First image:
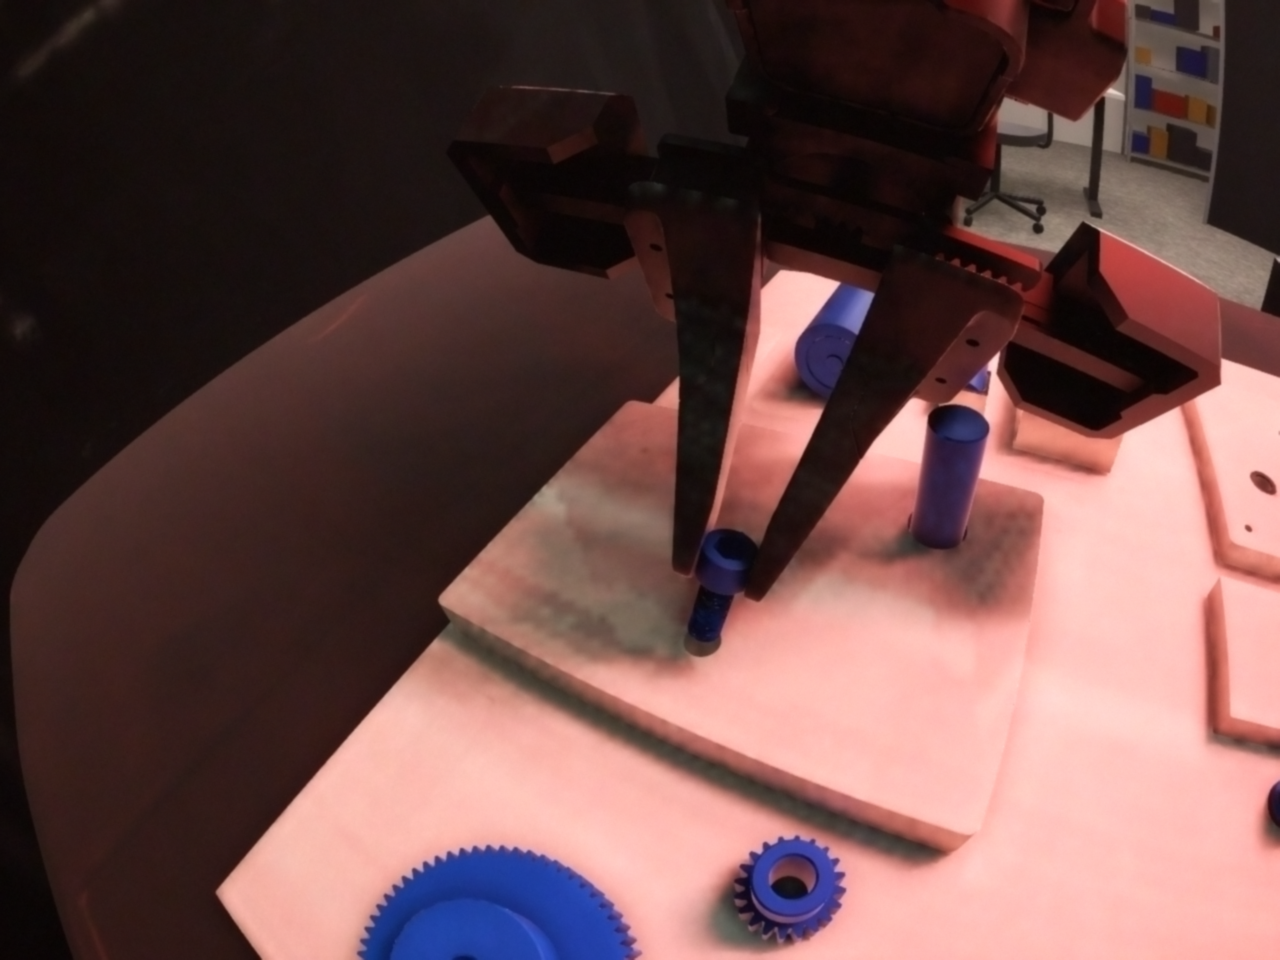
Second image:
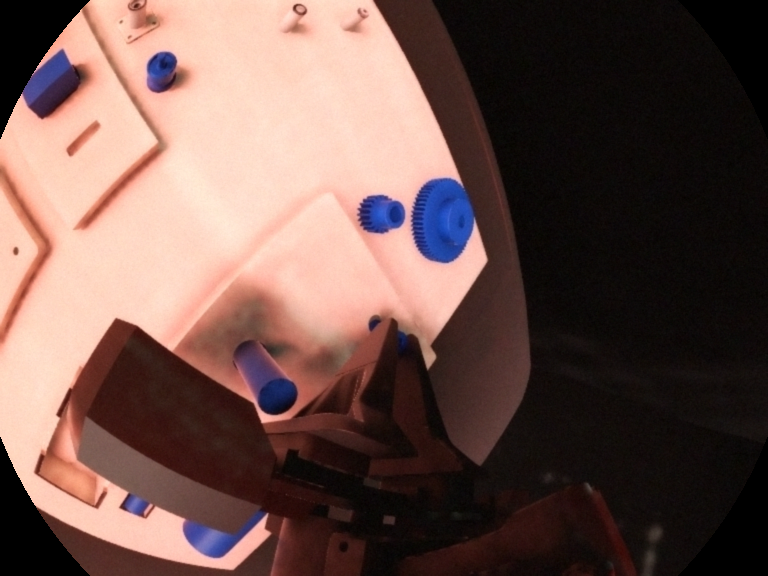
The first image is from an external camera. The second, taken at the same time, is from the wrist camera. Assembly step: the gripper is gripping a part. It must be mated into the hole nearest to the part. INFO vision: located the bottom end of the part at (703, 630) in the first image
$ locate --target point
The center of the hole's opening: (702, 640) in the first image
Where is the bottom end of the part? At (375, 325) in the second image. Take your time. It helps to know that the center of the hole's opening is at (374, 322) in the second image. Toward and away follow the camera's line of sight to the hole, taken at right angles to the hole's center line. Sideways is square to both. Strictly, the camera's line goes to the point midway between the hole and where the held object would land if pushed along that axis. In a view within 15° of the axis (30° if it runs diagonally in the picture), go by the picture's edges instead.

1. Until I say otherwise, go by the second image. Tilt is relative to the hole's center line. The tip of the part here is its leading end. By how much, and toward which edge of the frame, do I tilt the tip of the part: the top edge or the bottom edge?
6° toward the bottom edge

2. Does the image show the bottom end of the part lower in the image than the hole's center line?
Yes

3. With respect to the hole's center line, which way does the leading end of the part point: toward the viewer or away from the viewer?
Away

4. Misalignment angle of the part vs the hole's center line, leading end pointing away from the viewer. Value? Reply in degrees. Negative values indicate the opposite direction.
16
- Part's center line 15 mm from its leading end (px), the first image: (717, 589)
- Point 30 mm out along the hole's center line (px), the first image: (688, 559)
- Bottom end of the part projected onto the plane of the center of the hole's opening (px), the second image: (373, 324)
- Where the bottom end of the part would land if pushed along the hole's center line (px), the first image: (704, 634)

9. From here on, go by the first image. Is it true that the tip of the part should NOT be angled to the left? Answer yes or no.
yes

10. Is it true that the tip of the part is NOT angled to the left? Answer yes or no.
no

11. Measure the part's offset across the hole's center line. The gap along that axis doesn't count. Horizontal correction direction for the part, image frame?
left

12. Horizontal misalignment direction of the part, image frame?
right
